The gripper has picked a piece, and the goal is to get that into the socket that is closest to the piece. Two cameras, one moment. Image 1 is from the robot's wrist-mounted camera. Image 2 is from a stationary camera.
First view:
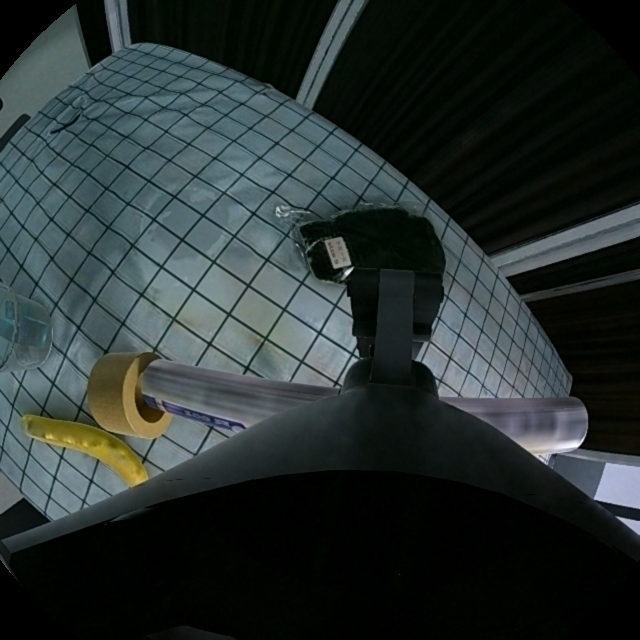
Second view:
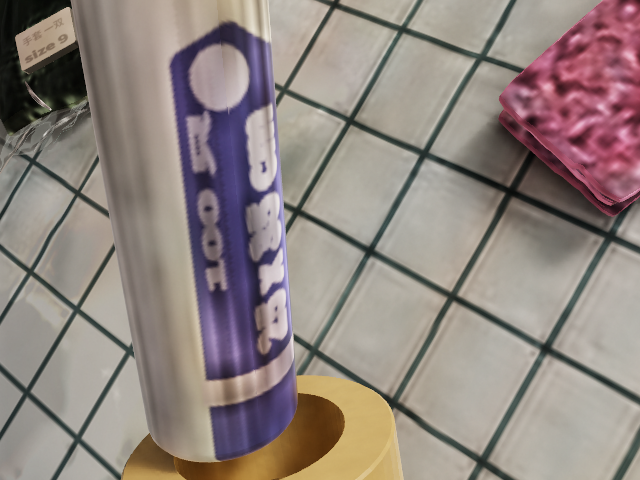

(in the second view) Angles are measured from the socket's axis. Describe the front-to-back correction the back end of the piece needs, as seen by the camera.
Leaning away from the camera
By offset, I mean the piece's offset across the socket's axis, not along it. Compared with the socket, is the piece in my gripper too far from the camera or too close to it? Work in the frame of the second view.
It's too far from the camera.
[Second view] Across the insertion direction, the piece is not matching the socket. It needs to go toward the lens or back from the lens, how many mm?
Toward the lens, 7 mm.
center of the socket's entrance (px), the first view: (152, 395)
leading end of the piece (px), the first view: (156, 382)
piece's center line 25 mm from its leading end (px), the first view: (179, 389)
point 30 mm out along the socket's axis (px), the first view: (183, 397)
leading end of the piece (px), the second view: (225, 415)
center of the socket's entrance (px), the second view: (260, 433)
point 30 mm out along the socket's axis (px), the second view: (238, 320)
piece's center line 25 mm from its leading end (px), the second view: (215, 330)
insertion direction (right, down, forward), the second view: [0.16, 0.98, 0.15]
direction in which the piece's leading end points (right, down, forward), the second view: [0.05, 0.95, 0.31]
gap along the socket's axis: 4 mm
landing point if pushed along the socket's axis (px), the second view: (228, 429)
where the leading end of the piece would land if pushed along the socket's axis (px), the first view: (152, 382)
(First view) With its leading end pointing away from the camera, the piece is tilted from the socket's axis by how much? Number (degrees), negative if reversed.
6
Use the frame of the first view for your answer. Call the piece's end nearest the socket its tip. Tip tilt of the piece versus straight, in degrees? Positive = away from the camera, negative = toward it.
+6°
